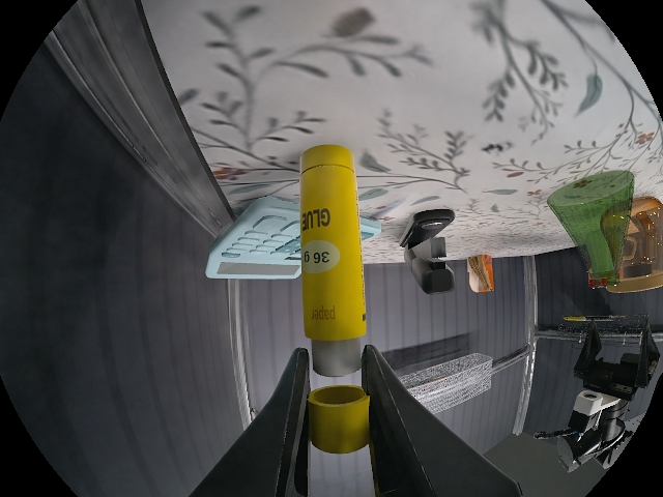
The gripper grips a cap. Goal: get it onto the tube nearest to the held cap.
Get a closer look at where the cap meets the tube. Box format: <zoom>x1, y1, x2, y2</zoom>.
<zoom>280, 310, 410, 440</zoom>
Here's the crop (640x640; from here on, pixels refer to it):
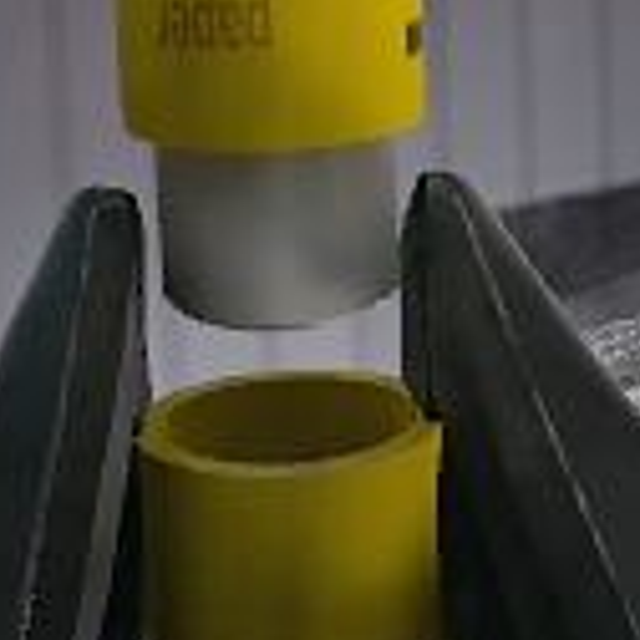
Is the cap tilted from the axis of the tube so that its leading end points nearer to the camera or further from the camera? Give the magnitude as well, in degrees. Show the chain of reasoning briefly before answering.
Leading end at (288, 417)
20 mm back along its center line: (301, 615)
If it were straight, that would be at (297, 606)
The difference has a component of 9.4 px nearer to the camera
At about 6.0 px/mm, that's 9.4 / 6.0 = 1.6 mm
Its back end leans asin(1.6 / 20) = 5° that way, so its leading end points further from the camera
Final answer: further, 5°
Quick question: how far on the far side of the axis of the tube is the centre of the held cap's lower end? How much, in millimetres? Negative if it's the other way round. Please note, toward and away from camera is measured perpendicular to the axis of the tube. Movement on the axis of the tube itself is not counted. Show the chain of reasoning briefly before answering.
Leading end at (288, 417), tube at (281, 294)
Gap along the axis ≈ 10.2 mm
Pushed straight on, it lands at (282, 306)
Its miss has a component of 11.9 px nearer to the camera
Scale that way ≈ 4.0 px/mm
Offset = 11.9 / 4.0 = 3.0 mm
Final answer: -3.0
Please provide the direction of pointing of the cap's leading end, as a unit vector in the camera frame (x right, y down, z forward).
[-0.06, -0.97, 0.23]
